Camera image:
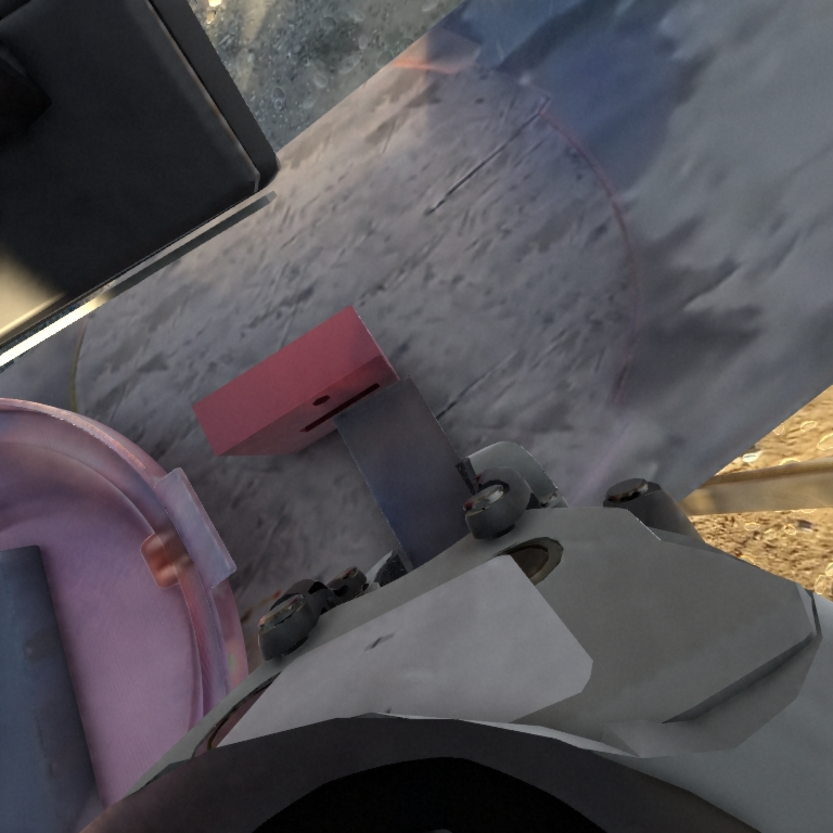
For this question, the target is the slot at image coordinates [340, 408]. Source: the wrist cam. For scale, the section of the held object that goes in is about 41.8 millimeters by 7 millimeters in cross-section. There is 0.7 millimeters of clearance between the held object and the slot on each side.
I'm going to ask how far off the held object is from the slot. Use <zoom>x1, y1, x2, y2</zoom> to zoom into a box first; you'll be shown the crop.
<zoom>180, 280, 490, 590</zoom>
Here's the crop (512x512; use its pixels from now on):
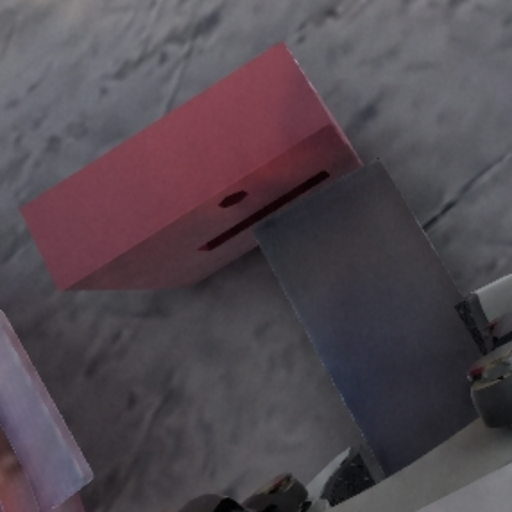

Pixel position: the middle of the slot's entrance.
[264, 212]

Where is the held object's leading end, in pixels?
[315, 192]

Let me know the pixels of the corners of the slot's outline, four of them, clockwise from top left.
[195, 250], [324, 169], [331, 175], [209, 251]

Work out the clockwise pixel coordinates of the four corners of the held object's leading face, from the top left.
[248, 227], [376, 153], [378, 159], [257, 230]

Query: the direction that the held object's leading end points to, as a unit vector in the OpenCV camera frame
[-0.50, -0.85, 0.14]

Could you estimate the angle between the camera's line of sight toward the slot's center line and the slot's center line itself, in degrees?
73 deg

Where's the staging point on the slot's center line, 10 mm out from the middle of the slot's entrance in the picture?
[281, 241]

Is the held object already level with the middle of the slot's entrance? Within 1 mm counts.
no

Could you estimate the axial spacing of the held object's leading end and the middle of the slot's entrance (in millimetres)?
3 mm

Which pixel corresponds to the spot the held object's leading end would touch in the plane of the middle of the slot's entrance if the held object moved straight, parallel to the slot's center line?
[310, 183]

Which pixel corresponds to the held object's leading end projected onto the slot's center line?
[270, 221]

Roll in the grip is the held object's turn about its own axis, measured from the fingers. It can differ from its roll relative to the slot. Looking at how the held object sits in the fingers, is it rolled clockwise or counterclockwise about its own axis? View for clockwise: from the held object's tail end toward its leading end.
clockwise

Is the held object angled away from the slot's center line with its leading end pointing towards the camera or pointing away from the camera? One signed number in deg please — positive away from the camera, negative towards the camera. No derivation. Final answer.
-1

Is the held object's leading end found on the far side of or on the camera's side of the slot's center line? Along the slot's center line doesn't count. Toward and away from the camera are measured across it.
camera's side

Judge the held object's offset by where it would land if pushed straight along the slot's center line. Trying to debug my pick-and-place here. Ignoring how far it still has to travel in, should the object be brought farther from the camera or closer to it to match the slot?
Farther

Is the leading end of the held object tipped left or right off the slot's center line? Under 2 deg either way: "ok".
ok
